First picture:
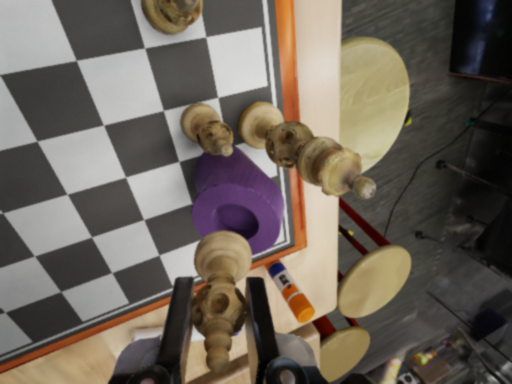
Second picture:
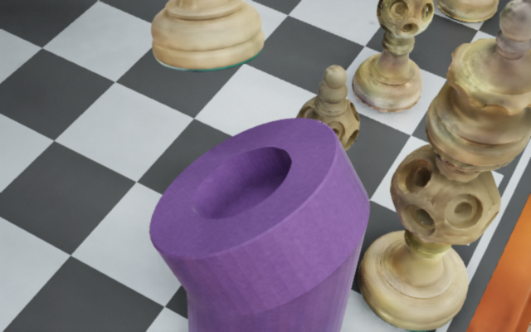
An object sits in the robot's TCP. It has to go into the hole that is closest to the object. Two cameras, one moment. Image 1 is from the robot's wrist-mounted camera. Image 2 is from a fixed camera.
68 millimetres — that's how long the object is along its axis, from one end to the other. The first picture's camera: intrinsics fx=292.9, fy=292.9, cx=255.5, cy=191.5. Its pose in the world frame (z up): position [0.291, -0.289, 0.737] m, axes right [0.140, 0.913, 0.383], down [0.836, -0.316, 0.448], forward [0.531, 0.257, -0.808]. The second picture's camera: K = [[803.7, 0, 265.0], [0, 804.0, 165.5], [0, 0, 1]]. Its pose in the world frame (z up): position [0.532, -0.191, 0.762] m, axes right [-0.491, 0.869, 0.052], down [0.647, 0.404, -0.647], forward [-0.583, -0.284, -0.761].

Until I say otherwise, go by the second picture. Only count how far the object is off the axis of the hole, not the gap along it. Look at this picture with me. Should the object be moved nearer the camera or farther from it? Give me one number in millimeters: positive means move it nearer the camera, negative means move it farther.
+2.0 mm

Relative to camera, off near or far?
Far

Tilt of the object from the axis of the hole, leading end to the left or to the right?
Left

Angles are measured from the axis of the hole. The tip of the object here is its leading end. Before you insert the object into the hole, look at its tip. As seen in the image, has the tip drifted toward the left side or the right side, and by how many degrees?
The left side, 22 degrees
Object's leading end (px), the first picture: [223, 253]
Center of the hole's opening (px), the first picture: [234, 223]
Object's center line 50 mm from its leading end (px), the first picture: [218, 323]
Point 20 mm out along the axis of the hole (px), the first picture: [226, 244]
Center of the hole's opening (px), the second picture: [240, 182]
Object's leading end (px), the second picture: [209, 51]
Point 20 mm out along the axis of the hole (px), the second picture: [206, 126]
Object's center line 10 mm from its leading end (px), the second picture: [205, 14]
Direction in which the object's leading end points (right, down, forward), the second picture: [0.08, 0.87, 0.49]
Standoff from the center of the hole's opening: 36.9 mm
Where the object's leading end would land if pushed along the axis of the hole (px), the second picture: [272, 159]
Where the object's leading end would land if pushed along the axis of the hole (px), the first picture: [240, 211]

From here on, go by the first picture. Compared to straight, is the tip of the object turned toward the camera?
No

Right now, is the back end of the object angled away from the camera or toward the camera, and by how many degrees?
Toward the camera, 20 degrees
